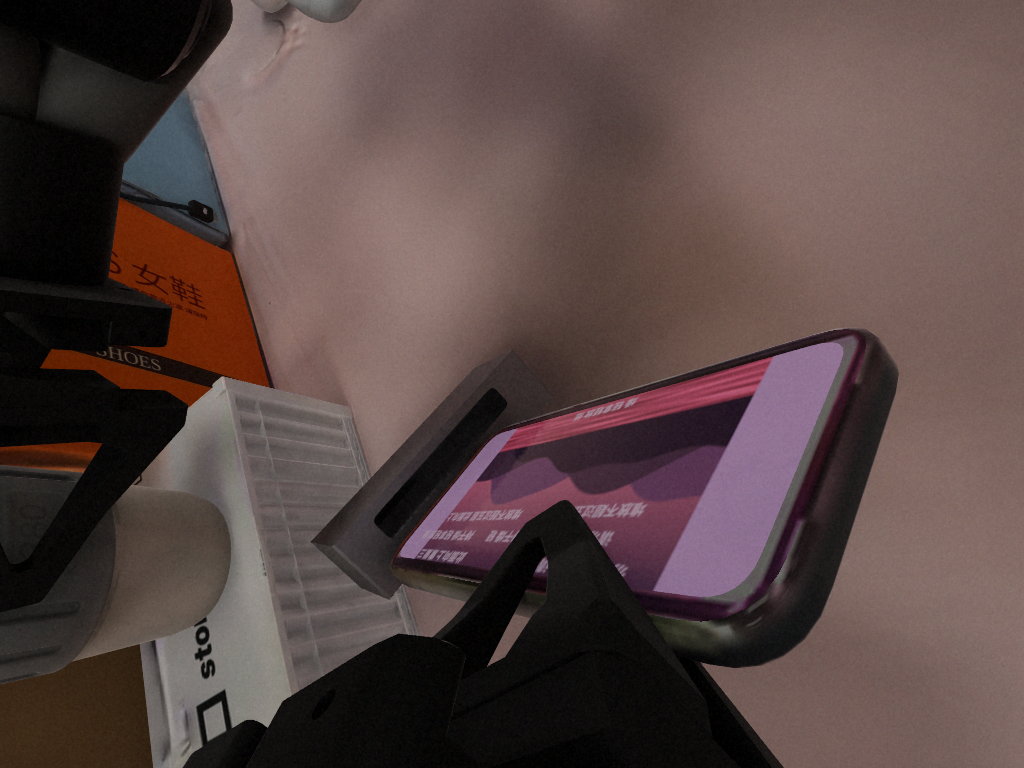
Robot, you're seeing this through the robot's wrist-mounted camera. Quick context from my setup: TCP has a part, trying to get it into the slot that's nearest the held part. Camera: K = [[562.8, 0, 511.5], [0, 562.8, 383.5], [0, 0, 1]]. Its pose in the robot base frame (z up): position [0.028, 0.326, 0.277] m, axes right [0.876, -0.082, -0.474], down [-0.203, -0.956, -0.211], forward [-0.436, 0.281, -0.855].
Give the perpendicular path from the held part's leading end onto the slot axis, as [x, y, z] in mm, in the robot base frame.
[0.7, 17.8, 1.9]

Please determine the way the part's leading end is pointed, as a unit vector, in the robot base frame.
[-0.85, 0.07, -0.52]

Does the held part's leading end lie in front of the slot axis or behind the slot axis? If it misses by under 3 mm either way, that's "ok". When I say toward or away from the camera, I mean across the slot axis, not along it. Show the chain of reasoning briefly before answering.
Leading end at (450, 500), slot at (446, 457)
Gap along the axis ≈ 0.6 mm
Pushed straight in, it lands at (449, 500)
Its miss has a component of 1.4 px toward the viewer
Scale that way ≈ 2.21 px/mm
Offset = 1.4 / 2.21 = 0.6 mm
So: ok

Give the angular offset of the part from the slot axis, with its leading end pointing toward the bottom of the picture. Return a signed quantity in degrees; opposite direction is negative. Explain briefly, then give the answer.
Leading end at (450, 500)
50 mm back along its center line: (510, 494)
If it were straight, that would be at (508, 497)
The difference has a component of 2.4 px toward the top of the picture
At about 2.99 px/mm, that's 2.4 / 2.99 = 0.8 mm
Its rear end leans asin(0.8 / 50) = 1° that way, so its leading end points toward the bottom of the picture
So: 1

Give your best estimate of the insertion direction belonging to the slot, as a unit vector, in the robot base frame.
[-0.84, 0.09, -0.53]

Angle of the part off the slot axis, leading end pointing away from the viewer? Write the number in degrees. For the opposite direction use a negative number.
-1

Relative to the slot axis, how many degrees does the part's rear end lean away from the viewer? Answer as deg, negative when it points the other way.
1

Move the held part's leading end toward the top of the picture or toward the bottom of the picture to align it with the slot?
up

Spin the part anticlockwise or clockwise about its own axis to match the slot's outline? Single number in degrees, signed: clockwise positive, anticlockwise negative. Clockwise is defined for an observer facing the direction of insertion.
0
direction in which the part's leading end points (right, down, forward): [-0.51, 0.21, 0.84]
